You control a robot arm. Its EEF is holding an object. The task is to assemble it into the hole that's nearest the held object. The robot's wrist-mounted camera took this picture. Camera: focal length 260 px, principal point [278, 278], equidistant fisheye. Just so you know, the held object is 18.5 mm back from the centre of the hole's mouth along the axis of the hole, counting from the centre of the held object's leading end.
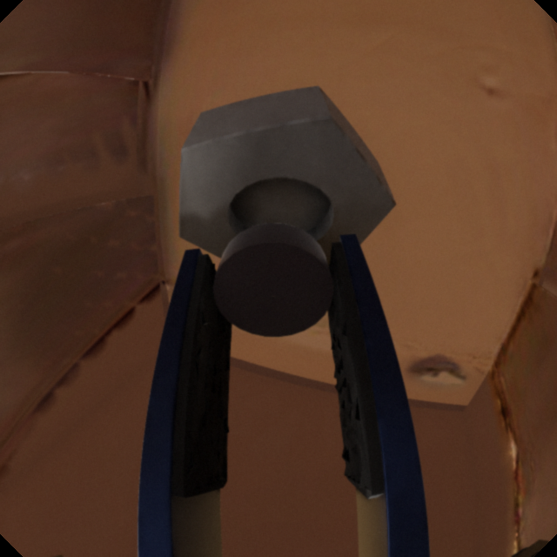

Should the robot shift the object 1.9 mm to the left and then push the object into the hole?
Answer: Not yet. That move goes the wrong way. Swing the object's rear end 24.1° away from the viewer, pivoting on its leading end. Move the object 1.9 mm to the right. Then guide it straight in.
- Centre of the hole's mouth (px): [280, 219]
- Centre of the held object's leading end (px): [273, 270]
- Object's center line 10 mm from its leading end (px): [273, 295]
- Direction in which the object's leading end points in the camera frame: [0.00, -0.59, 0.81]
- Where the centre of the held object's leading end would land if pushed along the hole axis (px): [274, 218]
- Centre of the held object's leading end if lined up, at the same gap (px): [281, 271]
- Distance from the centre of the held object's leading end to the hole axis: 1.9 mm
